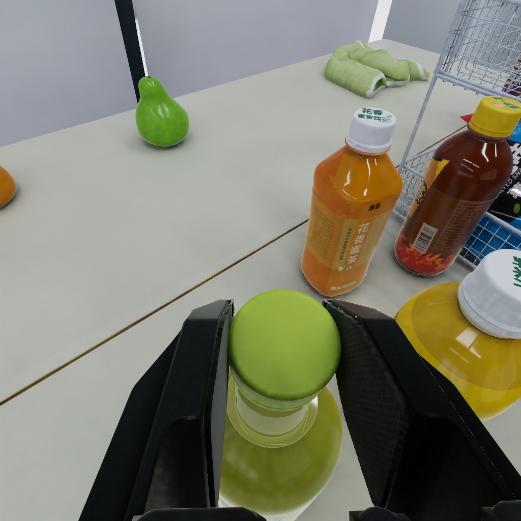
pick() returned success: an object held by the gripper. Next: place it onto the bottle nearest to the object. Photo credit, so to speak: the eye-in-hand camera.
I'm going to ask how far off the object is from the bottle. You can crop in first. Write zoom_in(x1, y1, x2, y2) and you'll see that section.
zoom_in(190, 270, 360, 440)
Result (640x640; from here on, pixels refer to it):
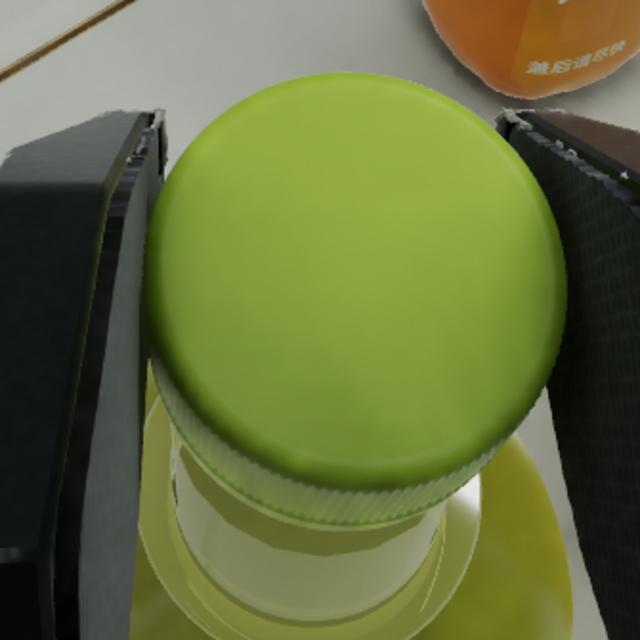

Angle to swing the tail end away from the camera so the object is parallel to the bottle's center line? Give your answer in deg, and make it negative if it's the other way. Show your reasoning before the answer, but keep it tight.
Lower end at [336, 329]
10 mm back along its center line: [346, 293]
If it were straight, that would be at [345, 266]
The difference has a component of 24.6 px closer to the camera
At about 12.43 px/mm, that's 24.6 / 12.43 = 2.0 mm
Its tail end leans asin(2.0 / 10) = 12° that way, so its lower end points farther from the camera
Answer: 12

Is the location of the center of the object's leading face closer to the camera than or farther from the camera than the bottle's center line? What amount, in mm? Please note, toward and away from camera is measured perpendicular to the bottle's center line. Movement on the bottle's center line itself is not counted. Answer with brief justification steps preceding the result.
Lower end at [336, 329], bottle at [319, 398]
Gap along the axis ≈ 5.8 mm
Pushed straight on, it lands at [332, 362]
Its miss has a component of 37.6 px farther from the camera
Scale that way ≈ 11.74 px/mm
Offset = 37.6 / 11.74 = 3.2 mm
Answer: 3.2 mm farther

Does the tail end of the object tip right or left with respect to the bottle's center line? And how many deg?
2 deg right
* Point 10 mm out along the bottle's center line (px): [326, 341]
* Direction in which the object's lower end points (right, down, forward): [-0.03, 0.51, 0.86]
